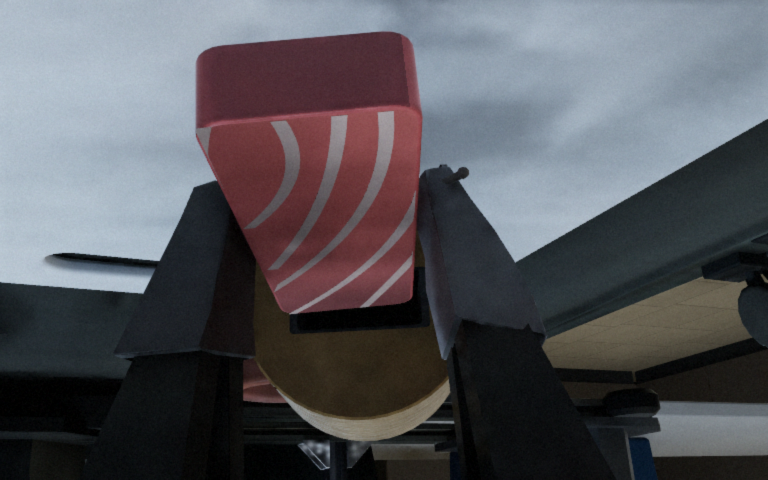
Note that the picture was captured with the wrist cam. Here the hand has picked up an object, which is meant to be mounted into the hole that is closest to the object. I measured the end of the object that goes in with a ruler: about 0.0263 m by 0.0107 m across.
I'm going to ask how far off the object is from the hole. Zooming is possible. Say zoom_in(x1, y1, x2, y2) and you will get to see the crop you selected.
zoom_in(150, 30, 570, 450)
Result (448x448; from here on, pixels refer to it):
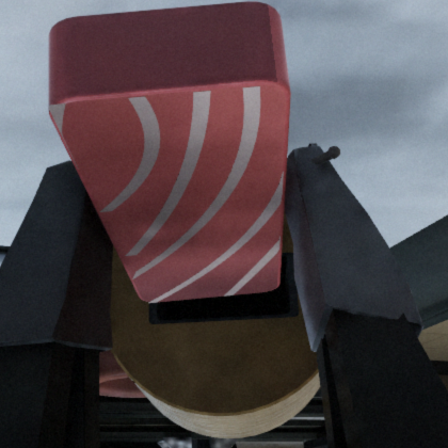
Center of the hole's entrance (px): [222, 287]
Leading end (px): [208, 271]
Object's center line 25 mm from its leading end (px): [199, 223]
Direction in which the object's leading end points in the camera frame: [0.02, 0.37, 0.93]
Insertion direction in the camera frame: [0.02, 0.36, 0.93]
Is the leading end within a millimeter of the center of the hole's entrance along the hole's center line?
No
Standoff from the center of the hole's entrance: 21.6 mm
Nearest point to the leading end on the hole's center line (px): [217, 256]
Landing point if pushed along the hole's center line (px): [215, 301]
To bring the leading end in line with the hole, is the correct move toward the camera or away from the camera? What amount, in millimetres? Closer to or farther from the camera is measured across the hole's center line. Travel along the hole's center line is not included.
2.8 mm away
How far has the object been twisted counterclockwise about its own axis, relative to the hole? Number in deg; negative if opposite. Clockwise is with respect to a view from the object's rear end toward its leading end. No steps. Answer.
2.6
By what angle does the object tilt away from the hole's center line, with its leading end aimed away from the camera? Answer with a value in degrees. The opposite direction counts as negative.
-1.0
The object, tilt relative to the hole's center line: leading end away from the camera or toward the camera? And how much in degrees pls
1.0° toward
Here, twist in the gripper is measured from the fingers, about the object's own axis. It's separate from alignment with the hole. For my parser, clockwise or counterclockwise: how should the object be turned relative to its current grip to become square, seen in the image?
clockwise
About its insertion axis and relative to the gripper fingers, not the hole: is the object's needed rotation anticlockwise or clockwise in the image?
clockwise
